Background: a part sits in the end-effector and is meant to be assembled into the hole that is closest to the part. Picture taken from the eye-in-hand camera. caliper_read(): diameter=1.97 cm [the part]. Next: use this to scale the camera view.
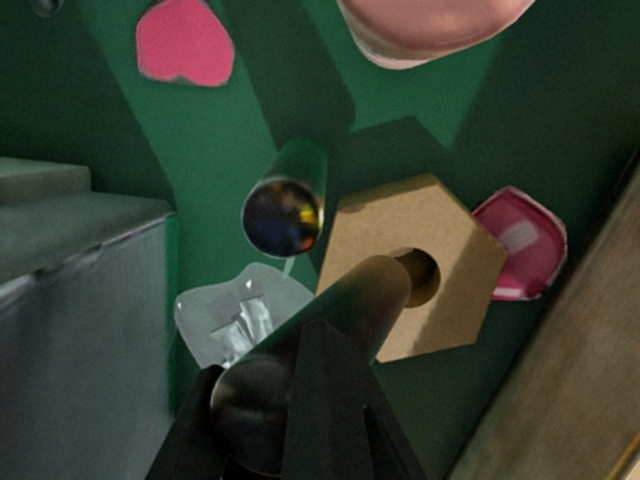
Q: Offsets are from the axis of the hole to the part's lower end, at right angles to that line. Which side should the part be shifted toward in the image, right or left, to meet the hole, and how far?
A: Right, 9.2 mm

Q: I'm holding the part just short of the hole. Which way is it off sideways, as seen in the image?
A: Left.

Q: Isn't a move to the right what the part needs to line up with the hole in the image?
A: Yes

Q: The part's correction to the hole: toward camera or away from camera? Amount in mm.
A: Away from camera, 8.4 mm.

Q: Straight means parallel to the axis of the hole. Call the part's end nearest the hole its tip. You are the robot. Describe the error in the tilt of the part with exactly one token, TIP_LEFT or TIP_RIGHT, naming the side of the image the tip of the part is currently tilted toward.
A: TIP_RIGHT

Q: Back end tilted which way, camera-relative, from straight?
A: Toward the camera.

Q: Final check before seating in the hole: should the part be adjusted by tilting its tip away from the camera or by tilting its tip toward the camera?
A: It should be adjusted by tilting its tip 9° toward the camera.
